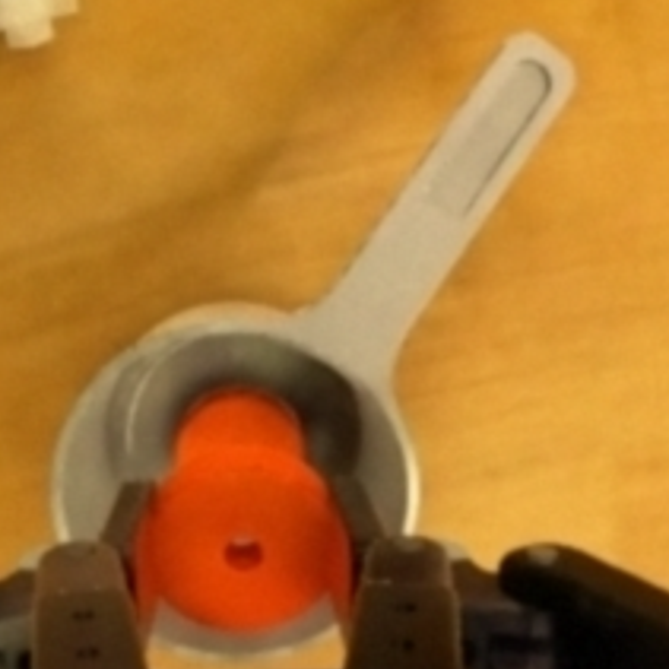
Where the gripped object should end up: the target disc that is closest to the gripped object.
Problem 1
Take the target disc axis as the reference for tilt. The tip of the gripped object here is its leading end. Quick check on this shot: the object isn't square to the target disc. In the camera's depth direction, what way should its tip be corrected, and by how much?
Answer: Away from the camera, 7°
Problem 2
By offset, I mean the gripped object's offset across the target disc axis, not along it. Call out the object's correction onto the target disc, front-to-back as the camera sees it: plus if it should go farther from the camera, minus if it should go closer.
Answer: +12.2 mm
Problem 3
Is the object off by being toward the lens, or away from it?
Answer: Toward the lens, 12.2 mm.
